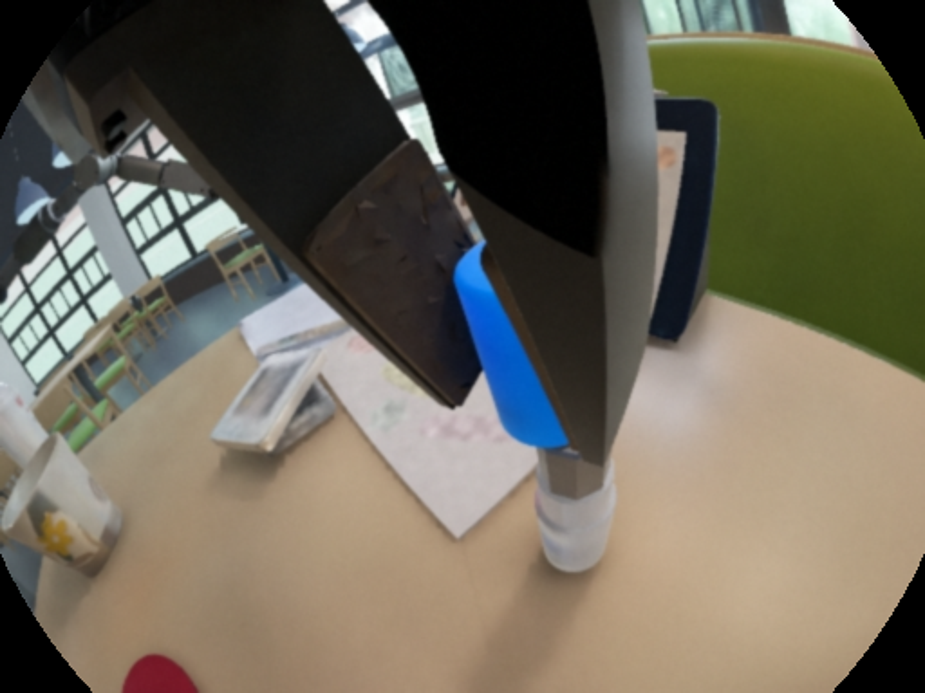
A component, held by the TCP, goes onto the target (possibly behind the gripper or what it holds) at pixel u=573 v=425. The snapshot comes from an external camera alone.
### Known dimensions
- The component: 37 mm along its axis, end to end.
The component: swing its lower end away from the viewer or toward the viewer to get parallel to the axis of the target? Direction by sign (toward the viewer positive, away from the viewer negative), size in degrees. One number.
4
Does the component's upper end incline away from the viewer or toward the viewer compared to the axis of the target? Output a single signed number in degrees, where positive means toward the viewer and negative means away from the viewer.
4
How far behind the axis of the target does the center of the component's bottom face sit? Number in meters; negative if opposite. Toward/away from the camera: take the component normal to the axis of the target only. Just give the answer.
0.0032
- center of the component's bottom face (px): (549, 402)
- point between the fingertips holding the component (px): (539, 373)
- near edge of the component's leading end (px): (552, 448)
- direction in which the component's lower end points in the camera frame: [0.26, 0.73, 0.63]
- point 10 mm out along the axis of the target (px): (572, 395)
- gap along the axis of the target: 0.0050 m
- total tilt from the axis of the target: 4 degrees
